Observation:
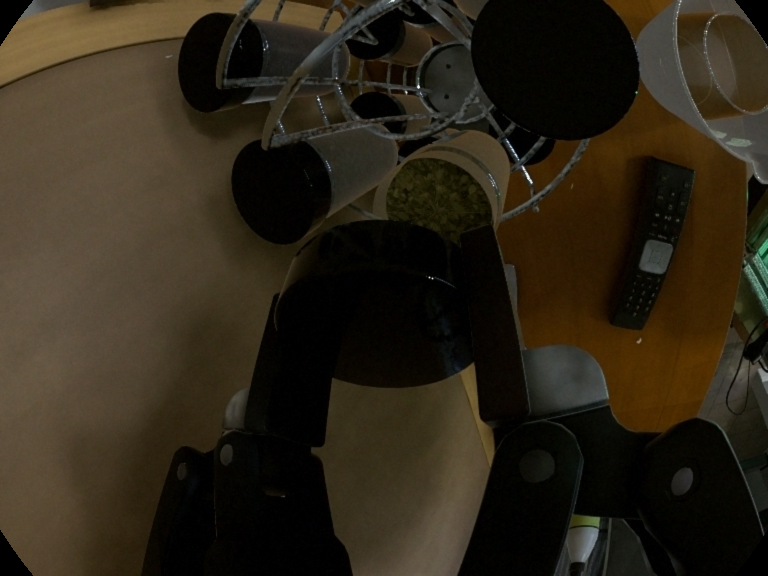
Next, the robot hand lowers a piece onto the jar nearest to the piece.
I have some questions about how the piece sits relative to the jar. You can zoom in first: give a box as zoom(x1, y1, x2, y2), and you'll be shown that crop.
zoom(190, 60, 600, 470)
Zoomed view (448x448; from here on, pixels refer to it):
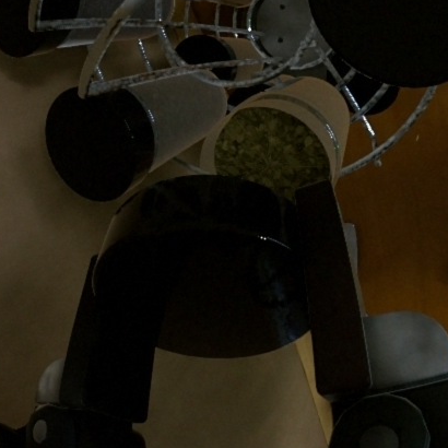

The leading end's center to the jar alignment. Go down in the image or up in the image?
up

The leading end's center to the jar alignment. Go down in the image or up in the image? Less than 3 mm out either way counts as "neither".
up

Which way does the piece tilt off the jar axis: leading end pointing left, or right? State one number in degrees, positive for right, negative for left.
-19

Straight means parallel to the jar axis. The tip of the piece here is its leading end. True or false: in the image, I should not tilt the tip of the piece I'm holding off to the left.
True

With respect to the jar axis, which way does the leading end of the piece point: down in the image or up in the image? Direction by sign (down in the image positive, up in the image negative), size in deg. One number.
-12

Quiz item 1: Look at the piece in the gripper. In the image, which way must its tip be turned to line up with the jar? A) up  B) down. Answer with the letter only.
B
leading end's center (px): [211, 261]
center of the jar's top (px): [269, 166]
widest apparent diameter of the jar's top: 121 px
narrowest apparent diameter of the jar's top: 109 px
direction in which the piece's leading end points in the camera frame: [0.07, -0.74, 0.67]
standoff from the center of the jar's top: 42.6 mm
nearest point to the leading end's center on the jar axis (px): [214, 236]
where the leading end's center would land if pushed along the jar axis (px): [266, 185]
